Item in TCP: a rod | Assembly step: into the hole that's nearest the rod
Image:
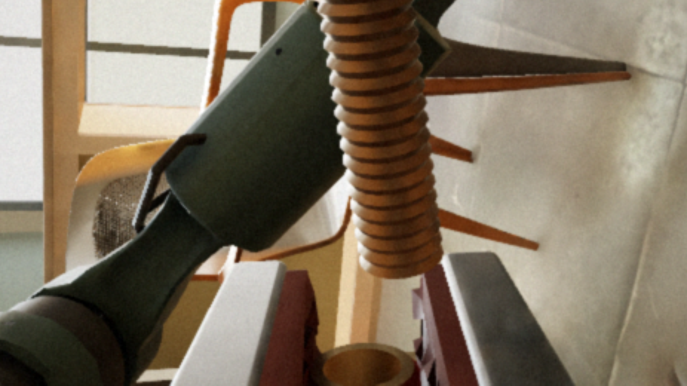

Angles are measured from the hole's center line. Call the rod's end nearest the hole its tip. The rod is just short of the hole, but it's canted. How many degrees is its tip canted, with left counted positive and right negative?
-5.6°
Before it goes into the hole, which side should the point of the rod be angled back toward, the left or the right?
It should be angled back toward the left.
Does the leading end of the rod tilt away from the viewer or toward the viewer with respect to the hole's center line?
away
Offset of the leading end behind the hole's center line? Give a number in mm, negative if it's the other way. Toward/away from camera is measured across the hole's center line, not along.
-3.6
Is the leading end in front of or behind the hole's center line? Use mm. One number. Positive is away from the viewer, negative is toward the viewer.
-3.6
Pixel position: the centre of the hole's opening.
(362, 366)
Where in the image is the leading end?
(402, 263)
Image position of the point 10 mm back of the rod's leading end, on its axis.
(385, 143)
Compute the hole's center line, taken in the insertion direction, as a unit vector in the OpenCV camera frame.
[0.04, 0.97, 0.24]
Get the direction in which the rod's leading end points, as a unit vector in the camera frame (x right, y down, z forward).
[0.14, 0.89, 0.43]
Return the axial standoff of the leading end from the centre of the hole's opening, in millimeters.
10.4
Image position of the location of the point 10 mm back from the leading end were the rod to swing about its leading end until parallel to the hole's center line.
(398, 133)
